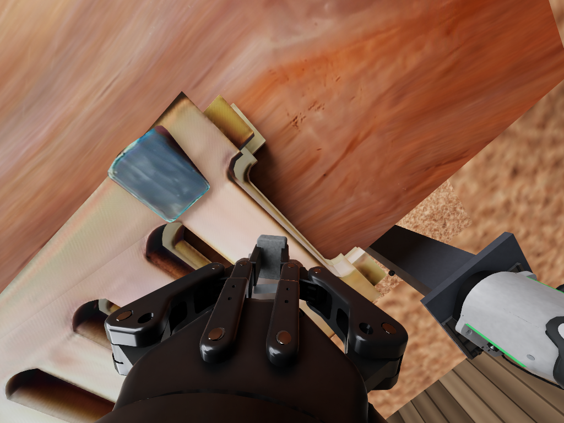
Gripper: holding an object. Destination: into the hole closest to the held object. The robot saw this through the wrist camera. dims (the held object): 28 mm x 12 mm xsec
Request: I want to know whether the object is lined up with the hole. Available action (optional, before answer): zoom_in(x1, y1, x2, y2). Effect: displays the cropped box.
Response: zoom_in(230, 220, 330, 320)
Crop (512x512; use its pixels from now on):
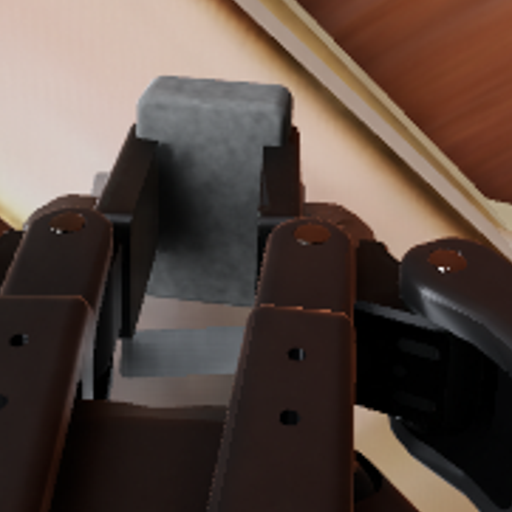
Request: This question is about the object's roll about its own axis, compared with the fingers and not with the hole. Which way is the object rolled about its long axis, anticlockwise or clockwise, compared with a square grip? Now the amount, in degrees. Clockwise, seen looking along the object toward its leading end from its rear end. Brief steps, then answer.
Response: Across its leading end, its midline runs from (144, 280) to (280, 295)
Square in the fingers, that would run from (143, 284) to (281, 291)
So it's rolled about 6° clockwise
Final answer: 6° clockwise
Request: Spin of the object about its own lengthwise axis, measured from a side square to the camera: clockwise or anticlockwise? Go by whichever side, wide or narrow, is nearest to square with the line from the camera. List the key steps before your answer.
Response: Across its leading end, its midline runs from (144, 280) to (280, 295)
Square to the camera, that would run from (142, 287) to (281, 288)
So it's rolled about 10° clockwise
Final answer: Clockwise
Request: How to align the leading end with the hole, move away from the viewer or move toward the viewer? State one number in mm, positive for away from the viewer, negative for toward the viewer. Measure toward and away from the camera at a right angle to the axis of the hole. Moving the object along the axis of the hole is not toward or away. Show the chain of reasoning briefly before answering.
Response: Leading end at (212, 288), hole at (198, 350)
Gap along the axis ≈ 9.0 mm
Pushed straight in, it lands at (211, 328)
Its miss has a component of 22.3 px away from the viewer
Scale that way ≈ 3.38 px/mm
Offset = 22.3 / 3.38 = 6.6 mm
Final answer: -6.6
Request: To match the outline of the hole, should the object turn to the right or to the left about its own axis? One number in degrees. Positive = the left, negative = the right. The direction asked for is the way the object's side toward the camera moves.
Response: -13
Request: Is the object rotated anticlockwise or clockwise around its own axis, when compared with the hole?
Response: Clockwise
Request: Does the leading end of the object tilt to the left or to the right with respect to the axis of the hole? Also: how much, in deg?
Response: 0°
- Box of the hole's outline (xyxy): [118, 325, 278, 378]
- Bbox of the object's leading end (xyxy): [136, 263, 284, 315]
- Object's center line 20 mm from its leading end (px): (214, 195)
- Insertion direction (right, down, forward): [-0.03, 0.98, 0.22]
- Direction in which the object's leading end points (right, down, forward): [-0.03, 0.97, 0.23]
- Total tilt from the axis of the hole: 1°
